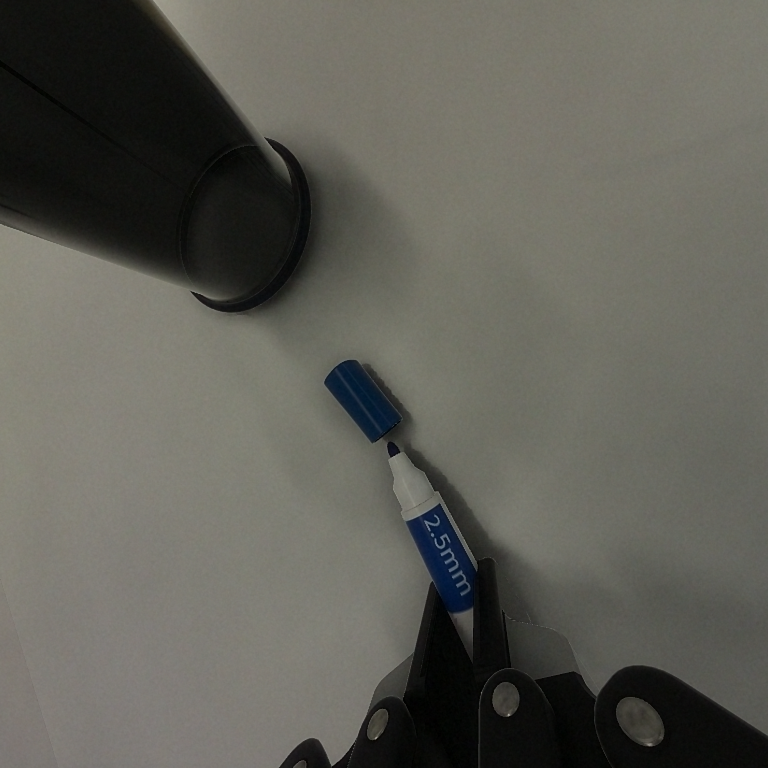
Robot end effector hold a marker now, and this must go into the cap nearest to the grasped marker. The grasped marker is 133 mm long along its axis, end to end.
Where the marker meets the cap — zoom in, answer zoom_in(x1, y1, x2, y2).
zoom_in(330, 410, 460, 540)
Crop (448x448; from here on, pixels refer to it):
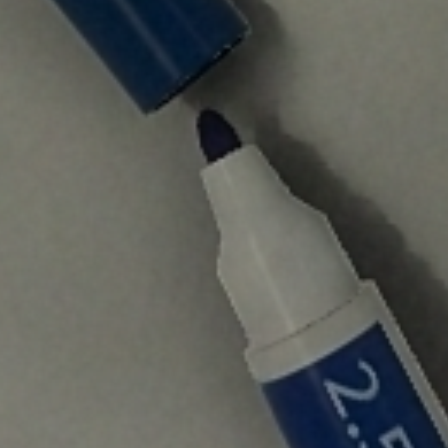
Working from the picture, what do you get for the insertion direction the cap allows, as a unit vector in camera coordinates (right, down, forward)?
[-0.63, -0.75, 0.21]
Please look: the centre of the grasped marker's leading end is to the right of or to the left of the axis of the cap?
left
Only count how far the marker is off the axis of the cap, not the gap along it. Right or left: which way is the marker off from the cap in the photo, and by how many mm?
Left, 2.3 mm
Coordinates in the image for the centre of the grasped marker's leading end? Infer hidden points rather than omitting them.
(203, 109)
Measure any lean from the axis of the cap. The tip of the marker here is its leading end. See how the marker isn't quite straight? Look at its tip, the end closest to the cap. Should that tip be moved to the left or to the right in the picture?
Left
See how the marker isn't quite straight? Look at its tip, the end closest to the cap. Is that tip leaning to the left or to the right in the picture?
Right
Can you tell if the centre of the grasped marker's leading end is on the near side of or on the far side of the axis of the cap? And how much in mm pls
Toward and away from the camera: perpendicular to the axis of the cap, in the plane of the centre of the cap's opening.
Unclear from this view: somewhere between 5.0 mm to the near side and 22.0 mm to the far side. A closer look or another angle would help.
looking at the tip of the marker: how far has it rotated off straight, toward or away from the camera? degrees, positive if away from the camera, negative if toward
+7°
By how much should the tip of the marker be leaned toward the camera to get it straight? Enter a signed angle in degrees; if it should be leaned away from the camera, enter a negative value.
7°
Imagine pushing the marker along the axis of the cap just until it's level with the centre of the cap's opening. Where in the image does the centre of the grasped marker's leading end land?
(184, 85)
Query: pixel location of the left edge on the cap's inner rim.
(153, 111)
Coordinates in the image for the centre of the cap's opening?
(199, 73)
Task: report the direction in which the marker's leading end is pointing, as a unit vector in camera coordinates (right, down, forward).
[-0.45, -0.83, 0.34]
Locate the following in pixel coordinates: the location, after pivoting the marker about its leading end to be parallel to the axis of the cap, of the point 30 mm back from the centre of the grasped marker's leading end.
(379, 332)
